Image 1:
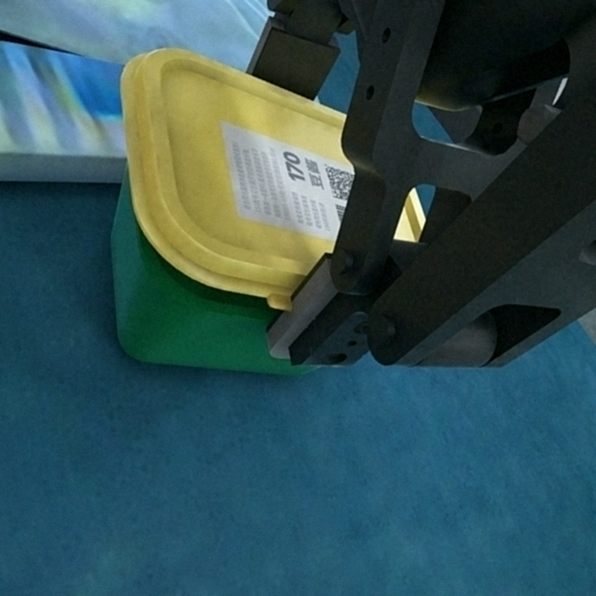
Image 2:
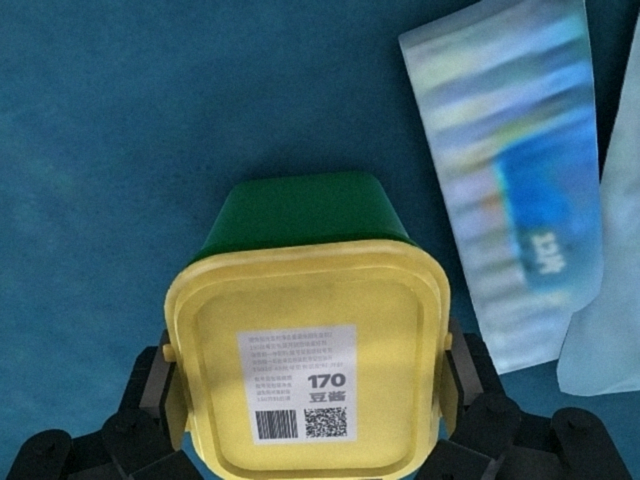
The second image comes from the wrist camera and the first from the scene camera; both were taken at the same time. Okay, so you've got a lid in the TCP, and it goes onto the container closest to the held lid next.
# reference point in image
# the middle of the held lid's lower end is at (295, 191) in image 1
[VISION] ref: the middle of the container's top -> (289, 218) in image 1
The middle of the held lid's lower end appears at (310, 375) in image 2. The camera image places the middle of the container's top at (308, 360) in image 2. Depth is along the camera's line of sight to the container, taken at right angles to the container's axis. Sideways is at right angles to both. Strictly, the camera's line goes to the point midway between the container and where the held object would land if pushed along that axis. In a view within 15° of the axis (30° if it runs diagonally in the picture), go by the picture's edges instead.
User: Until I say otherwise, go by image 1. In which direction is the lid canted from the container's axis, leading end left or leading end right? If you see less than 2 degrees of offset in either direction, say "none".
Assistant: none
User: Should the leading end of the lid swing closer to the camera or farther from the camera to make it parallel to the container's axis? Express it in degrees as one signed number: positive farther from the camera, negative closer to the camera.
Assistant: 1
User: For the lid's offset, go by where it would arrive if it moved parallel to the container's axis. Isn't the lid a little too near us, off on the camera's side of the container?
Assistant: Yes
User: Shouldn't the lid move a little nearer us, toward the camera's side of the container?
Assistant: No
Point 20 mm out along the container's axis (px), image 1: (327, 174)
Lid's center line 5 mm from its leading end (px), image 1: (305, 179)
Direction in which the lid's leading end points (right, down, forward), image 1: [-0.54, 0.50, 0.68]
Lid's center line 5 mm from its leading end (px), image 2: (310, 388)
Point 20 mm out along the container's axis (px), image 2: (309, 411)
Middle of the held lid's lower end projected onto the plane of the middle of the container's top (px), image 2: (309, 349)
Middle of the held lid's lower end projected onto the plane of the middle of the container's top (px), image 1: (276, 213)
